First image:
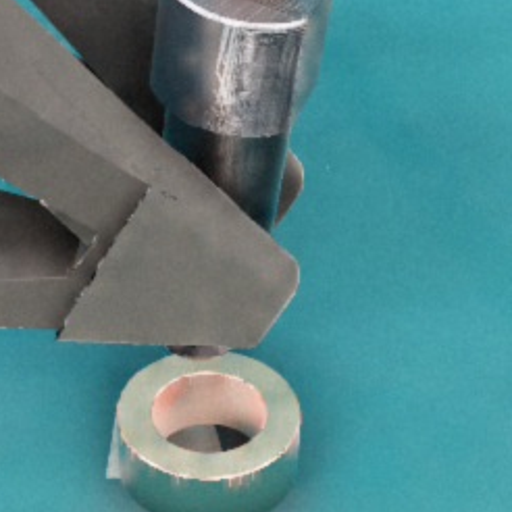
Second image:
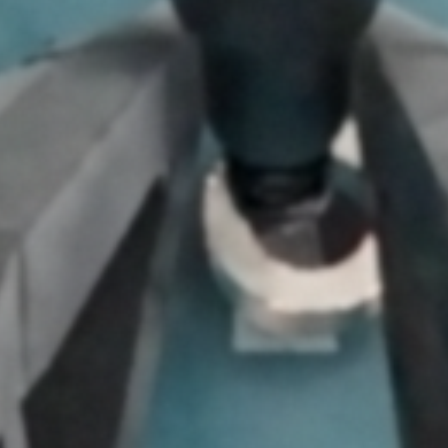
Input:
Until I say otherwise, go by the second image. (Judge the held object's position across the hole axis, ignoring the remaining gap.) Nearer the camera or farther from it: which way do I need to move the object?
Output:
Farther from it.
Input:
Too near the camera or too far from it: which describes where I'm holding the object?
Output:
Too near the camera.
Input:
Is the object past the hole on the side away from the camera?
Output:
No
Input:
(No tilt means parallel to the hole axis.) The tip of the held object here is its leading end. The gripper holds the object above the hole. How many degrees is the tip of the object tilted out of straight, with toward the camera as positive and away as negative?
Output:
+6.2°
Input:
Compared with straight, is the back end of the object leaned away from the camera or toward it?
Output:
Away from the camera
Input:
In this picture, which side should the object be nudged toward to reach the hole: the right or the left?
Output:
It should be nudged toward the right.
